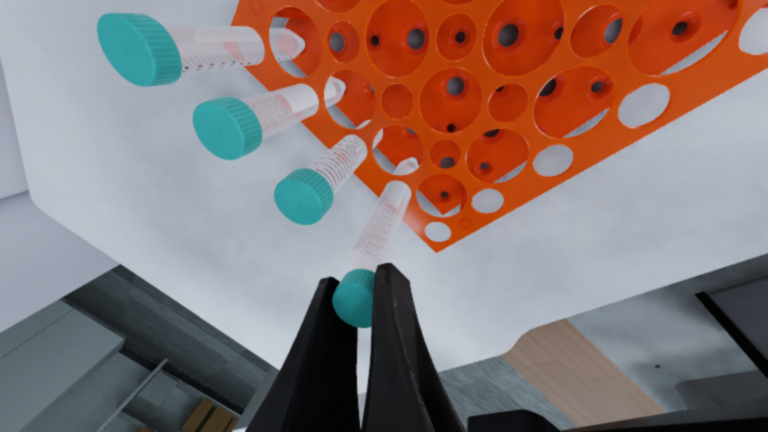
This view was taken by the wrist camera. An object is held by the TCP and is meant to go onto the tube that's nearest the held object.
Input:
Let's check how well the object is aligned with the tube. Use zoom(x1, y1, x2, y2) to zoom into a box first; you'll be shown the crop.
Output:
zoom(310, 220, 430, 340)
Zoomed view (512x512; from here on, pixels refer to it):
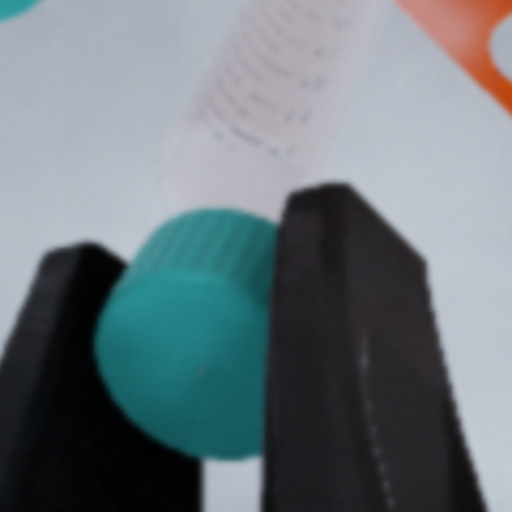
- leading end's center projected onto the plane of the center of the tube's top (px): [260, 244]
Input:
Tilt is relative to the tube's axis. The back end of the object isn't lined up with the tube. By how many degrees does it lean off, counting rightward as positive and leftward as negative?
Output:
-3°
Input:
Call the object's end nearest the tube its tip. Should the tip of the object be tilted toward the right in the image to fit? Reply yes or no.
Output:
no
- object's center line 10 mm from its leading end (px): [202, 368]
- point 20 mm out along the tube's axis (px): [158, 339]
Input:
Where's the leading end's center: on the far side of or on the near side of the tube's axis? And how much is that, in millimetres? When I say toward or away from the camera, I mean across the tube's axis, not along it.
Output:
far side, 7.0 mm
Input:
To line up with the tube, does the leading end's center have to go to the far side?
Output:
no
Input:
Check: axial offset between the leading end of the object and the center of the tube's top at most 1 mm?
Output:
no
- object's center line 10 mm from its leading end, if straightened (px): [201, 384]
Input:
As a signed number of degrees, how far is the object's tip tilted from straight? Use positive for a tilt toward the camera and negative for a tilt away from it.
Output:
-11°
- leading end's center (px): [236, 300]
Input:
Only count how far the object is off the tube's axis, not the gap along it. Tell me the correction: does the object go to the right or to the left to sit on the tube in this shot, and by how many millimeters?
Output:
To the left, 5.1 millimeters
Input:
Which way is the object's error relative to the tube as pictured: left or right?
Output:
Right
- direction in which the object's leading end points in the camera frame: [0.25, -0.37, 0.90]
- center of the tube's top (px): [233, 181]
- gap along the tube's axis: 7.6 mm
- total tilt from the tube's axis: 11 degrees
